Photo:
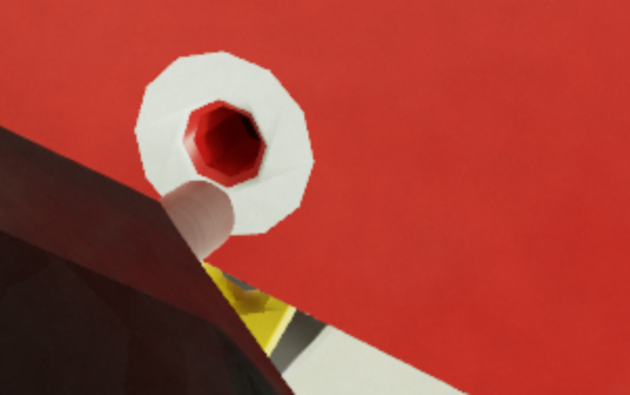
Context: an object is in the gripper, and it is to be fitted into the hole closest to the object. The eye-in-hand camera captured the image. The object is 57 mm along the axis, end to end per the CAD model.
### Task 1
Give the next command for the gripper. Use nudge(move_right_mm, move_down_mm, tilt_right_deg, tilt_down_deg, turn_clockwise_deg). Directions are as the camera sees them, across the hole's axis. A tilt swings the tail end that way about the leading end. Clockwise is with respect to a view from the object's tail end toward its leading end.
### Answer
nudge(-11.0, 4.4, -6, 6, 0)
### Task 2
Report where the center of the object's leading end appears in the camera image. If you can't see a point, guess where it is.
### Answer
(219, 201)
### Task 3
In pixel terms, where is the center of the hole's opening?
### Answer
(221, 145)
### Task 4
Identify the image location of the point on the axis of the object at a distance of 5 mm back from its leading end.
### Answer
(200, 215)
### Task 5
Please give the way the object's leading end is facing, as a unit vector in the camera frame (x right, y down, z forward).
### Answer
[0.46, -0.16, 0.87]
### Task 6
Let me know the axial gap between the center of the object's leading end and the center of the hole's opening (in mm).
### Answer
24.5 mm
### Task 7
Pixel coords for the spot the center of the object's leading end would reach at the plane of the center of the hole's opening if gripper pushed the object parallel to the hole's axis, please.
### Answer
(322, 124)
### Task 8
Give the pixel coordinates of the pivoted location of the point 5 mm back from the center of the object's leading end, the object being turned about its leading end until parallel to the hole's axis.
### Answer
(194, 220)
